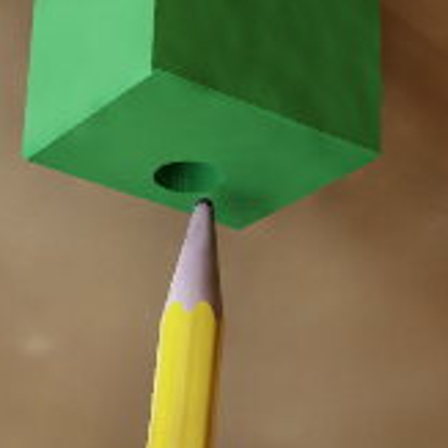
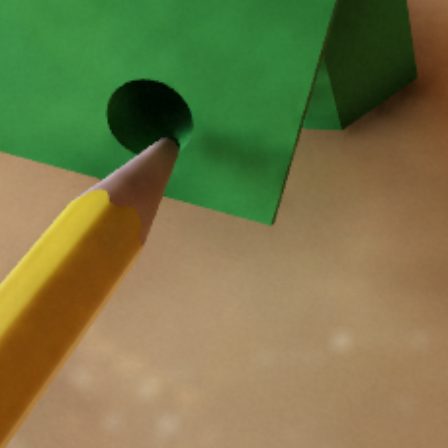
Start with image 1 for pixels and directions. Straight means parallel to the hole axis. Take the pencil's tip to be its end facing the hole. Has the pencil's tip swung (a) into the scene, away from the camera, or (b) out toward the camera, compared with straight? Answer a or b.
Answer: a

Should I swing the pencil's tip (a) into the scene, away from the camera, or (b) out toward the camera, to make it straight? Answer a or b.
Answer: b

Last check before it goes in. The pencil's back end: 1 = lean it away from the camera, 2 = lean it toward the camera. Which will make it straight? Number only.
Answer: 1

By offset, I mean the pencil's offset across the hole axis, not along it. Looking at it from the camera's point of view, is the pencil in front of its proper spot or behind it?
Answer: behind

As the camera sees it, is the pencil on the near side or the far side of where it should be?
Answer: the far side

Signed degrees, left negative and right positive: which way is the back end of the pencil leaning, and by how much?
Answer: -4°

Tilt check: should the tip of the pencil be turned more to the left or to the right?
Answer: left

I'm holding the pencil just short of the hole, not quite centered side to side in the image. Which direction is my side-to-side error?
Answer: Rightward.
